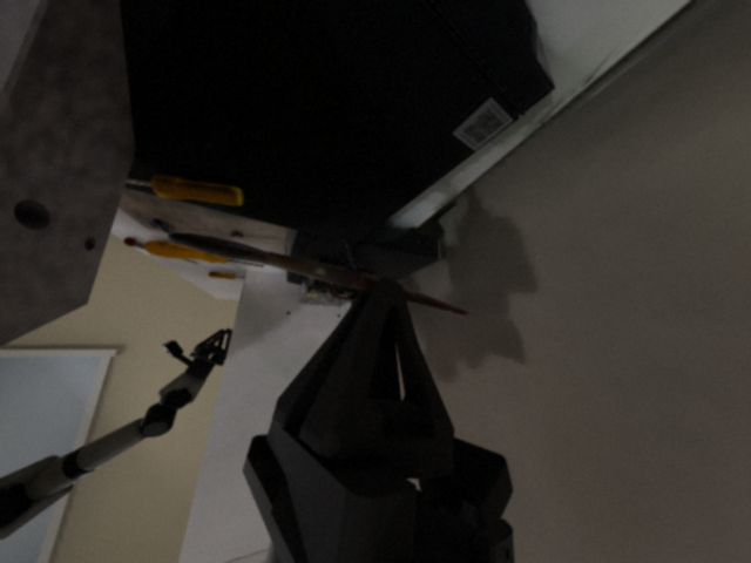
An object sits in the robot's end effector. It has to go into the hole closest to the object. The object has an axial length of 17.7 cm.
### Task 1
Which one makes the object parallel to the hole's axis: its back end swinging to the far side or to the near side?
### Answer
far side
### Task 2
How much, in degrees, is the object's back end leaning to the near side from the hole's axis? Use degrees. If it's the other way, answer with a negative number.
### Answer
9
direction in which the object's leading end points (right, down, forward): [-0.78, -0.22, -0.59]
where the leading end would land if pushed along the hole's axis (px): (43, 203)
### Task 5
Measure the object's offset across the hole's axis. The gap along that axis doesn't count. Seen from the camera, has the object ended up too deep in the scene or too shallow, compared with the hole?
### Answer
Too deep
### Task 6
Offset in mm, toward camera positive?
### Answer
-2.7 mm
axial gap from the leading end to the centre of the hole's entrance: 23.2 mm
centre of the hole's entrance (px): (34, 215)
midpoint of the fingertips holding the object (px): (385, 282)
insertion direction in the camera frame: [-0.68, -0.20, -0.71]
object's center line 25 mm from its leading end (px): (253, 256)
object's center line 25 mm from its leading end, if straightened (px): (251, 256)
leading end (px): (168, 235)
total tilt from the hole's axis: 9°
